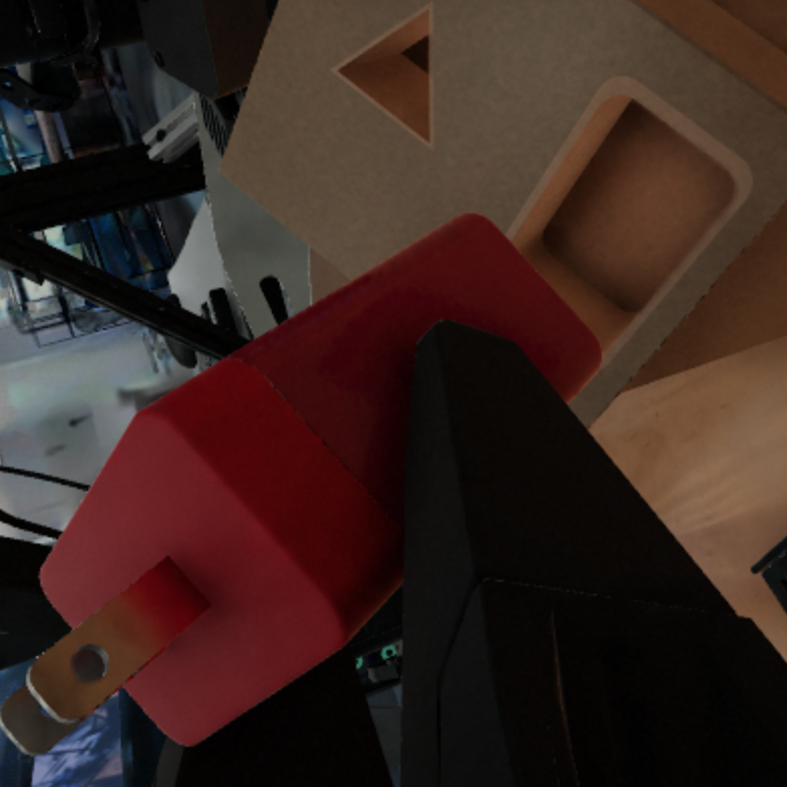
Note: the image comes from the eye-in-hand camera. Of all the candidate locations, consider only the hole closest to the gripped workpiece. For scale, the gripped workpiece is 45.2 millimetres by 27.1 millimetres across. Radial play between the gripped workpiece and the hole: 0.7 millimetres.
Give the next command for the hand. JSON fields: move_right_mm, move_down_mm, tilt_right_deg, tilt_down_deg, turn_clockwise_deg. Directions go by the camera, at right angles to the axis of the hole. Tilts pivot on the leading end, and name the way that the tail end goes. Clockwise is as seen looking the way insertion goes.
{"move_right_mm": 2.4, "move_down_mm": -2.7, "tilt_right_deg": 3, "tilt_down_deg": -3, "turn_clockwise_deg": -10}
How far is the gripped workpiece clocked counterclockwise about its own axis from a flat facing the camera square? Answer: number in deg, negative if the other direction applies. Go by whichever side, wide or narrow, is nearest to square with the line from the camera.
3
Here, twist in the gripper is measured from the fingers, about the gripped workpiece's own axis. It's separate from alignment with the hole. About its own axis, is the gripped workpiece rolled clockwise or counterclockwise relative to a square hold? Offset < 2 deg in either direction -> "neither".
neither
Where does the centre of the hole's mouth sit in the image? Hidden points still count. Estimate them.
(603, 235)
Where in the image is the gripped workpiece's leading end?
(450, 367)
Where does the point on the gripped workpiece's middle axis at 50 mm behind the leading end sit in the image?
(203, 574)
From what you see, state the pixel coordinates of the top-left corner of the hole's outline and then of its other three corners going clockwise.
(613, 83), (746, 183), (595, 366), (486, 278)
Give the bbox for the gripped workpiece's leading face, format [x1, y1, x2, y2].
[318, 195, 620, 503]
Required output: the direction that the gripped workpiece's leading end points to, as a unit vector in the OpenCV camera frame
[0.54, -0.45, 0.71]
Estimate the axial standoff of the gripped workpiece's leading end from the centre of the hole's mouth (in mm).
57.1 mm
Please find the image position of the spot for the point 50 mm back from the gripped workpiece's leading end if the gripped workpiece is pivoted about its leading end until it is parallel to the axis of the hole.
(220, 566)
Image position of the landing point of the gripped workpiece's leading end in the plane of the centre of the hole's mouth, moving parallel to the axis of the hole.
(590, 247)
